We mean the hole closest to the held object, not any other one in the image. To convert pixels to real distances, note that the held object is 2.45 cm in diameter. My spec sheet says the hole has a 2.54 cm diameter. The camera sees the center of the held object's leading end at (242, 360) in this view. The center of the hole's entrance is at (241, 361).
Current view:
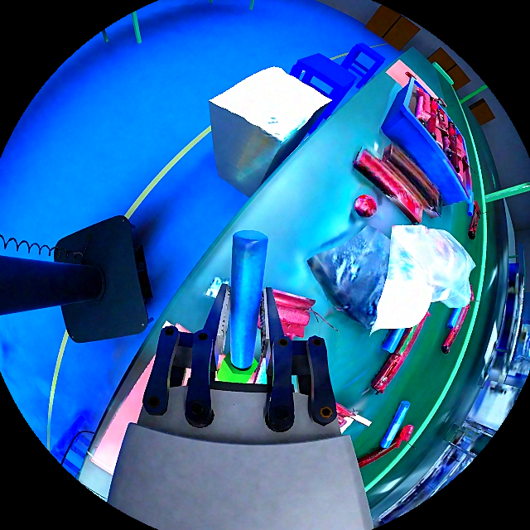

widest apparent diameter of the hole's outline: 23 px
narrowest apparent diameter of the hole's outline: 17 px
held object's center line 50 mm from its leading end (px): (243, 329)
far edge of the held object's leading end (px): (245, 352)
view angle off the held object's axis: 35°
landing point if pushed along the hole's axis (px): (241, 361)
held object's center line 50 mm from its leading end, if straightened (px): (256, 330)

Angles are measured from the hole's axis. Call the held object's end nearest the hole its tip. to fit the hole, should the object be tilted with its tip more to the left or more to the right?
left

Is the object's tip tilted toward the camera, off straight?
No.
